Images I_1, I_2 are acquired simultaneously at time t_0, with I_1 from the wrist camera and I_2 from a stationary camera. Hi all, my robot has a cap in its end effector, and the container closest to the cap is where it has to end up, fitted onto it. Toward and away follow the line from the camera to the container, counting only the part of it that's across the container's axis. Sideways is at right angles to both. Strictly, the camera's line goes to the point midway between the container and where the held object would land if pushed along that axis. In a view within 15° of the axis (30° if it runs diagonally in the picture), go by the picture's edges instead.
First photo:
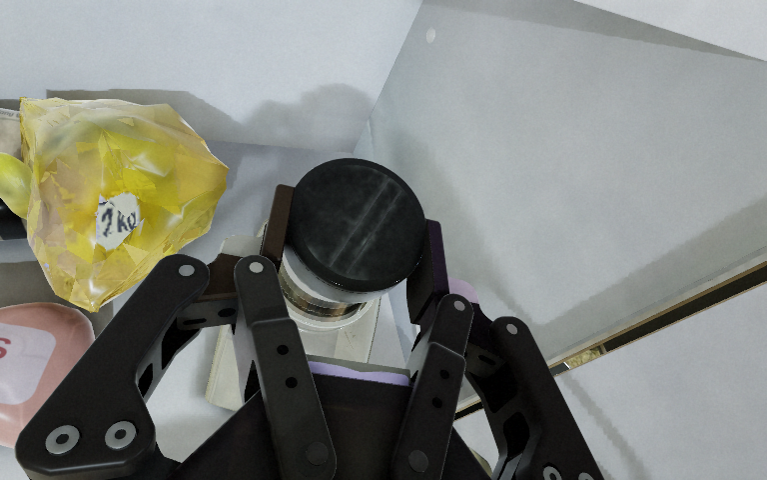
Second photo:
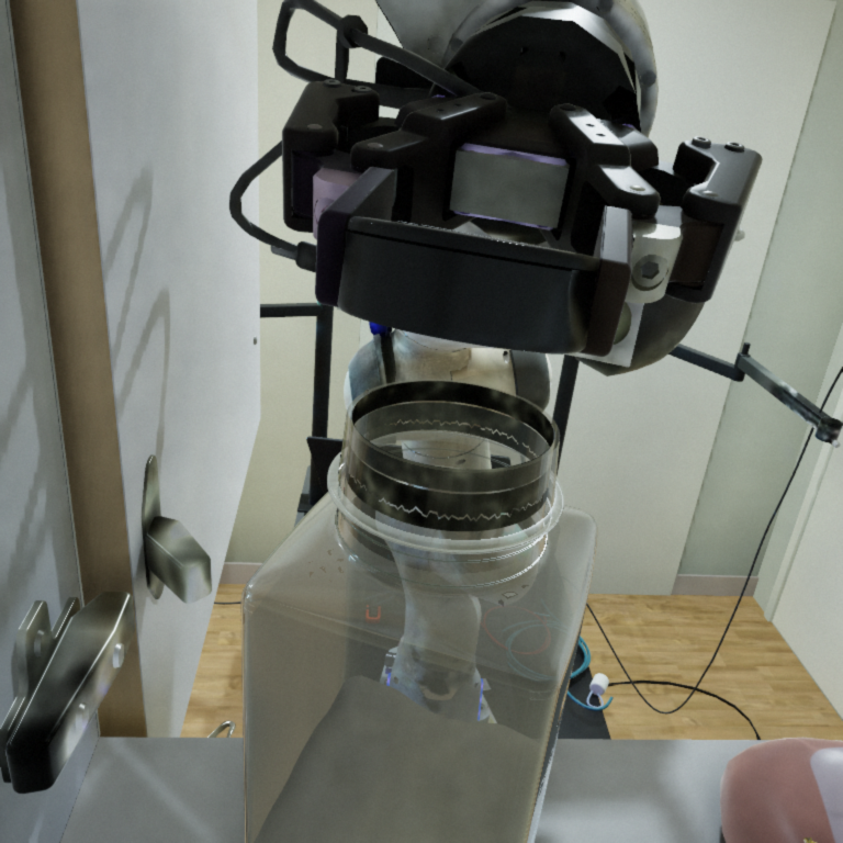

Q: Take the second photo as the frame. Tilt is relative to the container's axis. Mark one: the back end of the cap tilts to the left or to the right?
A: right
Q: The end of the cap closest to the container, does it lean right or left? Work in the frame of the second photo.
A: It leans left.
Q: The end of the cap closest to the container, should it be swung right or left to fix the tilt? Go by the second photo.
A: It should be swung right.
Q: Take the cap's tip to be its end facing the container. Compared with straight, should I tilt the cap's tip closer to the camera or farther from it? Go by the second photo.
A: Farther from the camera.
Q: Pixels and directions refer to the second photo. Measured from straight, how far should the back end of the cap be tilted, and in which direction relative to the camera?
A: 11.7°, toward the camera
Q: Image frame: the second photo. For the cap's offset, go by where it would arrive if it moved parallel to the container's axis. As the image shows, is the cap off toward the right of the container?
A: No
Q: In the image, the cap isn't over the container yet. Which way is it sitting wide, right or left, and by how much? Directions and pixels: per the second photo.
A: Left, 1 mm
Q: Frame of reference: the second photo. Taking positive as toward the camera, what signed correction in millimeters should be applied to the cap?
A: +4 mm
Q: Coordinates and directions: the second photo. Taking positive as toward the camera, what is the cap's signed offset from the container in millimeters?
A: -4 mm
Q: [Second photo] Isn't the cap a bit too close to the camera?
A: No
